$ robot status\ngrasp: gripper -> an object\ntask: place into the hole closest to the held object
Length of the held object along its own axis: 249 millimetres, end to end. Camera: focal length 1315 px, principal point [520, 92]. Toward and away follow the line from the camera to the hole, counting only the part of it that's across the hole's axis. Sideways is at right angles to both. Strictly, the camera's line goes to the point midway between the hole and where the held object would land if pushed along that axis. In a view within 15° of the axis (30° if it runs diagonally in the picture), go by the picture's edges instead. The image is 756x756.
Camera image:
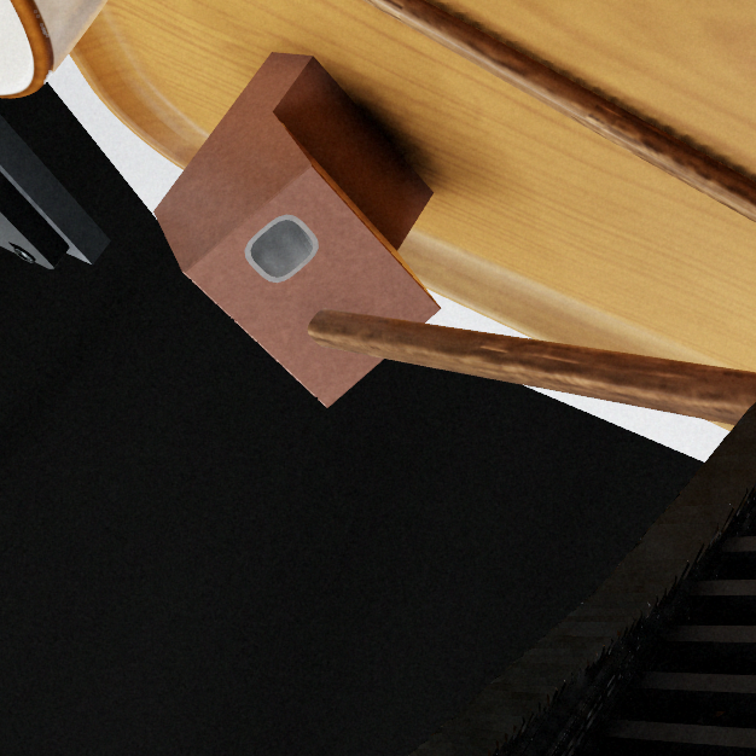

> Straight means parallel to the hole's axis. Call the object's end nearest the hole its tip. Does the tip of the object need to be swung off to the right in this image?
Yes.

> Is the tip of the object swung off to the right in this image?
No.

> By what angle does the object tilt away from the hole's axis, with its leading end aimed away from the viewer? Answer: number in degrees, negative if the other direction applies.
17

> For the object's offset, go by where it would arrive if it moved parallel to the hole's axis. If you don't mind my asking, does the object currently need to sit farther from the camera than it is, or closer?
farther

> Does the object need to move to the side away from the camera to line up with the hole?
Yes
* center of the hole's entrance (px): [282, 248]
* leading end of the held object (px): [322, 327]
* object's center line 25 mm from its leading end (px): [393, 339]
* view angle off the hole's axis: 33°
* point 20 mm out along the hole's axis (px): [313, 298]
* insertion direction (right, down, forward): [-0.44, -0.37, 0.82]
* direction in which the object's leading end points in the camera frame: [-0.59, 0.06, 0.80]
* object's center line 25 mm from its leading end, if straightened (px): [370, 404]
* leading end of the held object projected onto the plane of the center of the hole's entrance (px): [272, 246]
